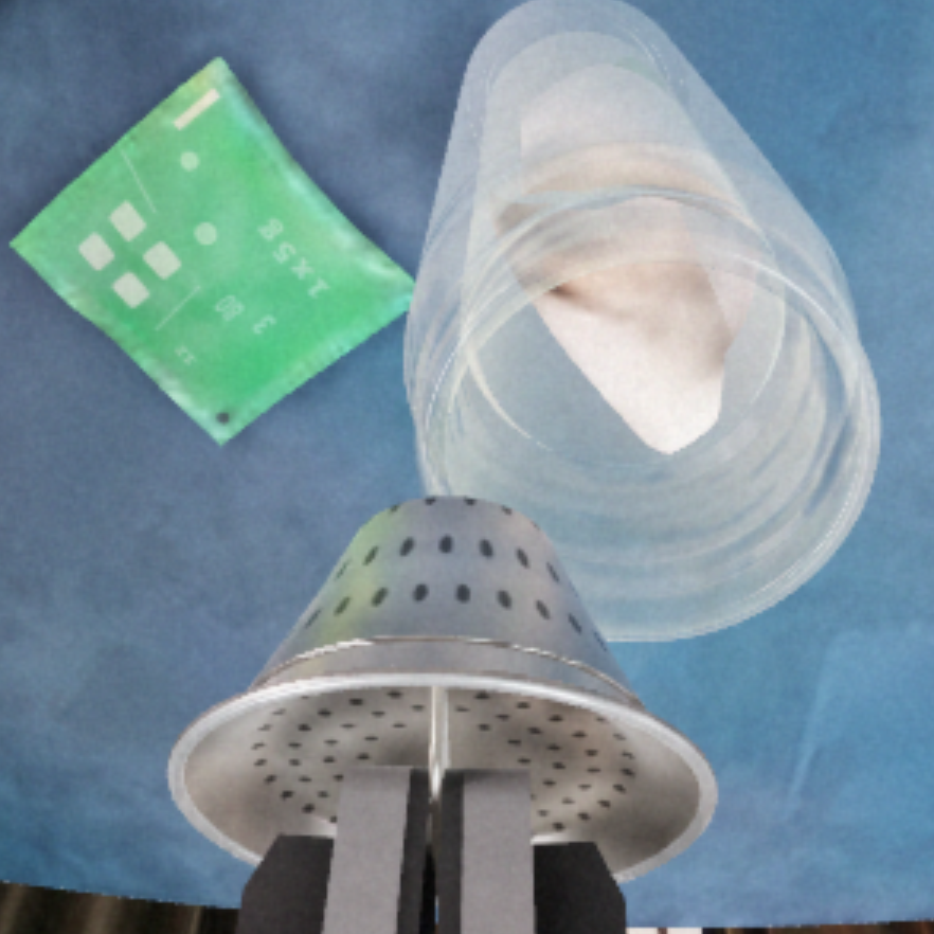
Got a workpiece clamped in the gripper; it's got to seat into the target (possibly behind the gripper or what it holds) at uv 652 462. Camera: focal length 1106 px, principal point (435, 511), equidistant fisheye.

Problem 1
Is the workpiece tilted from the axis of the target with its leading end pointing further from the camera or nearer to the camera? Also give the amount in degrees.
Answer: nearer, 17°

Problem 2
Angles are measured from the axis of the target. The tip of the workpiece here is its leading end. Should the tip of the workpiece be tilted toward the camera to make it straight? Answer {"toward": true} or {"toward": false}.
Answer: {"toward": false}

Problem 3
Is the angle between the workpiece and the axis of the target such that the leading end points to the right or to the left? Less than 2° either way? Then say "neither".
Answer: neither

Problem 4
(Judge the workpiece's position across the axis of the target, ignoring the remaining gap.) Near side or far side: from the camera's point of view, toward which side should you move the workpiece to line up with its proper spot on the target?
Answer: Far side

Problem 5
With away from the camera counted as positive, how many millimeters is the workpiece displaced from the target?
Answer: -3.4 mm
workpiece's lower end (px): (453, 561)
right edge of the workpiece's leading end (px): (561, 557)
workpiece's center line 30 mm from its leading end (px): (439, 848)
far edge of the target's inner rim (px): (651, 627)
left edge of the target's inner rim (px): (442, 472)
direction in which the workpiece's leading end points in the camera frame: [0.05, -0.77, 0.64]
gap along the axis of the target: 22.7 mm
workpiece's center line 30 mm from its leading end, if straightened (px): (430, 788)
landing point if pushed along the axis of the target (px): (464, 446)
